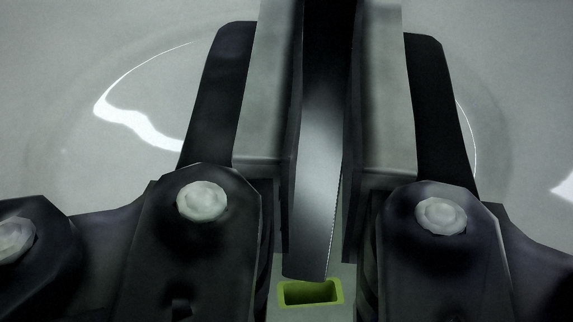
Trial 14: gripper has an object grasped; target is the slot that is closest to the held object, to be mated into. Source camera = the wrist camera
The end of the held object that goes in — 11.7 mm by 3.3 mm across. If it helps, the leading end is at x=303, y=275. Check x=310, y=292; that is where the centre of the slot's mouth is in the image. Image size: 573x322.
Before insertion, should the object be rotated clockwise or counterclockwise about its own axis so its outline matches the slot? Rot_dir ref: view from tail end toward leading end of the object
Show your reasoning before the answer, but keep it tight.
Across its leading end, its midline runs from x=282, y=272 to x=325, y=279
Matched to the slot, that would run from x=281, y=277 to x=325, y=274
So it's rolled about 14° clockwise
Answer: counterclockwise

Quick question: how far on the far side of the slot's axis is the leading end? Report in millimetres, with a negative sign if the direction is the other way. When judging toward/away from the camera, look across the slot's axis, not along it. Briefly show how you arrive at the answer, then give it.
Leading end at x=303, y=275, slot at x=310, y=292
Gap along the axis ≈ 23.7 mm
Pushed straight in, it lands at x=301, y=321
Its miss has a component of 29.3 px toward the camera
Scale that way ≈ 3.1 px/mm
Offset = 29.3 / 3.1 = 9.5 mm
Answer: -9.5

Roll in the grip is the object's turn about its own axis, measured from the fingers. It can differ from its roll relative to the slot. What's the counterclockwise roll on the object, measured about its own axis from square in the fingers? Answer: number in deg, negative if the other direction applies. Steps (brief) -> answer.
Across its leading end, its midline runs from x=282, y=272 to x=325, y=279
Square in the fingers, that would run from x=281, y=274 to x=326, y=277
So it's rolled about 4° clockwise
Answer: -4

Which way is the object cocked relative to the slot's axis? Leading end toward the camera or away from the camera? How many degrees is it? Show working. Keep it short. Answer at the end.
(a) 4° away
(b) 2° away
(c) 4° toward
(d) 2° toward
Leading end at x=303, y=275
50 mm back along its center line: x=318, y=114
If it were straight, that would be at x=313, y=126
The difference has a component of 12.4 px away from the camera
At about 3.48 px/mm, that's 12.4 / 3.48 = 3.6 mm
Its tail end leans asin(3.6 / 50) = 4° that way, so its leading end points toward the camera
Answer: c
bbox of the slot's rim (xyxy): [282, 279, 338, 305]
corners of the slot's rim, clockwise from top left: x=282, y=283, x=333, y=279, x=338, y=301, x=285, y=305
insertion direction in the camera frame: [-0.01, 0.71, 0.70]
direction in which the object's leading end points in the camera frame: [-0.03, 0.76, 0.65]
